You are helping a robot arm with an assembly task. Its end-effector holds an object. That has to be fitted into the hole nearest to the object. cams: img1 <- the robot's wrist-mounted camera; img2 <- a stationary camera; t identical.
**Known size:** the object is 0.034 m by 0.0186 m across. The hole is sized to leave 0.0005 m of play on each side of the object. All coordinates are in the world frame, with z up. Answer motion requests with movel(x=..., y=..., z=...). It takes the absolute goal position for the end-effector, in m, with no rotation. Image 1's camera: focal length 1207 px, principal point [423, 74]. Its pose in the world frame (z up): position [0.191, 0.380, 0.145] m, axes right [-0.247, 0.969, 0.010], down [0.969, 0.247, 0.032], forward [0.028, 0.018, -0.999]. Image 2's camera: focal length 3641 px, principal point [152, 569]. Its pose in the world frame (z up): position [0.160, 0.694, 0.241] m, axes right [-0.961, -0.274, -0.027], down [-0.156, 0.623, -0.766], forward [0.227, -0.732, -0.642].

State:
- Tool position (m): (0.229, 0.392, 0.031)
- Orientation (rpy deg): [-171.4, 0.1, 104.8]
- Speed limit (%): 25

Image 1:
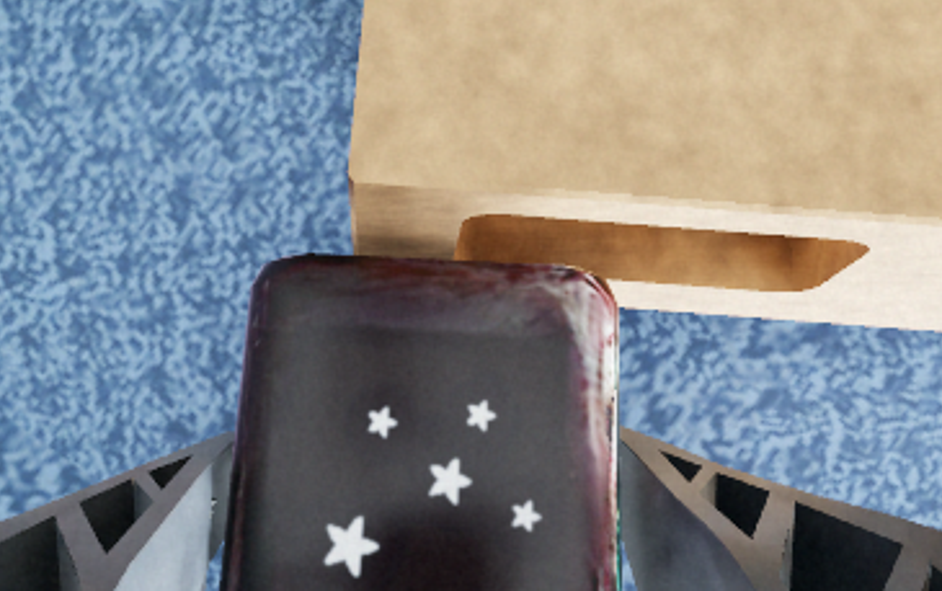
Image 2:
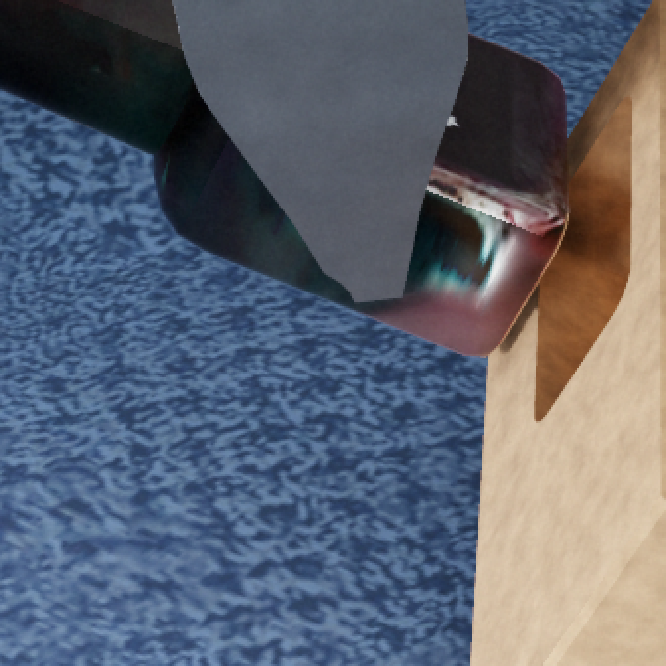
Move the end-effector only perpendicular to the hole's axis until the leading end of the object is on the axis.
movel(x=0.222, y=0.410, z=0.040)
